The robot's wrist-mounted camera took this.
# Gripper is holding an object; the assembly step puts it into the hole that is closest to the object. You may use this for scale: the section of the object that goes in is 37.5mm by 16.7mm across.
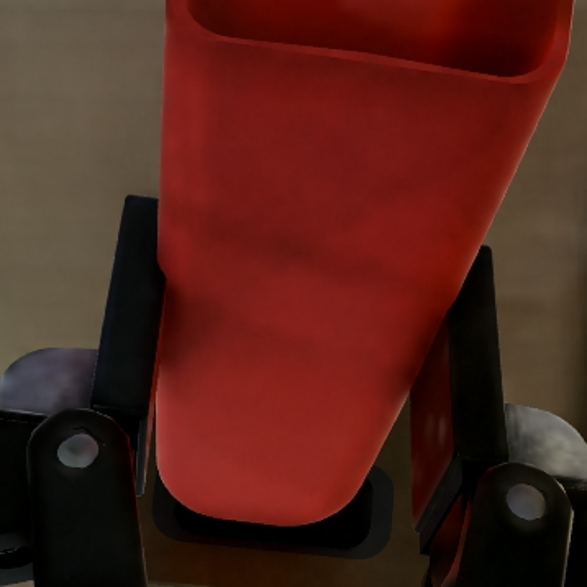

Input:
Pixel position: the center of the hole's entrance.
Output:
(275, 500)
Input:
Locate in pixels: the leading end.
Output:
(251, 492)
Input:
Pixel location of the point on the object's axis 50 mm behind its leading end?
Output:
(290, 330)
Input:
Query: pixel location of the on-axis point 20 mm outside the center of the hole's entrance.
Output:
(289, 446)
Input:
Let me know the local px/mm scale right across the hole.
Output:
5.2
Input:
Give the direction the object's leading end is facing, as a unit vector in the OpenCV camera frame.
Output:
[-0.11, 0.56, 0.82]
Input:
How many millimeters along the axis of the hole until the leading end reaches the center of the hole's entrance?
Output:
5 mm
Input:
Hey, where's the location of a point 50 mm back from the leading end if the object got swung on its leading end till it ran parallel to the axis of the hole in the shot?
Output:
(289, 330)
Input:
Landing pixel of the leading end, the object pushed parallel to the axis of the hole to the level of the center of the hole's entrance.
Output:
(249, 504)
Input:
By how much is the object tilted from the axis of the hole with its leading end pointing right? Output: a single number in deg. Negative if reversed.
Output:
0
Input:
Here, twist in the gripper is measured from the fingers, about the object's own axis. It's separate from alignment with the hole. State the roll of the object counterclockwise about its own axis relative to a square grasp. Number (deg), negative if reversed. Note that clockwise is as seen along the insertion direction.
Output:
0
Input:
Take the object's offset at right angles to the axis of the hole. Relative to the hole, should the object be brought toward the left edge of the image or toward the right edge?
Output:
It should be brought toward the right edge.
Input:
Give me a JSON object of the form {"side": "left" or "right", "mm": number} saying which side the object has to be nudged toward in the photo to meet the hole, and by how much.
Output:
{"side": "right", "mm": 5}
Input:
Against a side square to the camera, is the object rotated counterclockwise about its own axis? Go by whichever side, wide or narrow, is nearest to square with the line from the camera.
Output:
Yes
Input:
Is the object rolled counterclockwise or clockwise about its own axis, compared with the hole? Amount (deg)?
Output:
Clockwise, 1 degree
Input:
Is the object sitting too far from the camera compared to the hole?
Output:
No
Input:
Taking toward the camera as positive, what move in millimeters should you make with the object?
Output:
-2 mm
